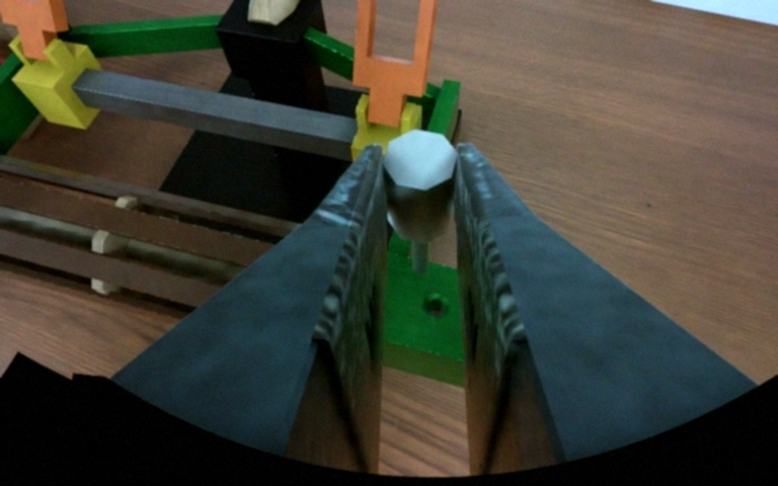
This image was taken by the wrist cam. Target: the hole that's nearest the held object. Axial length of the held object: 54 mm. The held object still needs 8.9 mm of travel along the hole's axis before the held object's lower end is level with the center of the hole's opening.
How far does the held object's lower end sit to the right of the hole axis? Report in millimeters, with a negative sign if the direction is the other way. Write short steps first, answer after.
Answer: Leading end at (420, 273), hole at (435, 306)
Gap along the axis ≈ 8.9 mm
Pushed straight in, it lands at (420, 286)
Its miss has a component of 16.3 px left
Scale that way ≈ 3.35 px/mm
Offset = 16.3 / 3.35 = 4.9 mm
So: -4.9
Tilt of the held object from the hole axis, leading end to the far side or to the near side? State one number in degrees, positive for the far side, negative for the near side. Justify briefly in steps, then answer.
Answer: If it were straight, the held object would be seen about 26° from end-on
It's seen about 25° from end-on
Its upper end leans 26 - 25 = 1° to the near side, so its leading end points to the far side
So: 1
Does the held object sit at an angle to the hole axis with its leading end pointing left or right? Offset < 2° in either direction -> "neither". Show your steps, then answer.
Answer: Leading end at (420, 273)
50 mm back along its center line: (420, 170)
If it were straight, that would be at (423, 164)
The difference has a component of 2.9 px left
At about 4.94 px/mm, that's 2.9 / 4.94 = 0.6 mm
Its upper end leans asin(0.6 / 50) = 1° that way, so its leading end points right
So: neither
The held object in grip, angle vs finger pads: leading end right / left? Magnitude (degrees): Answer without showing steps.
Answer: Left, 1°
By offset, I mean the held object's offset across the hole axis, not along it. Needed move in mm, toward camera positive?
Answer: 6.2 mm
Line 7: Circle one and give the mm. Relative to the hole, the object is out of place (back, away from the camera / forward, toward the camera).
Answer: Back, away from the camera, 6.2 mm
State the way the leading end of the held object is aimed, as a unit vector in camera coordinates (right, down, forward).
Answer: [0.06, 0.47, 0.88]
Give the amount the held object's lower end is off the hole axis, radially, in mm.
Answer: 7.9 mm
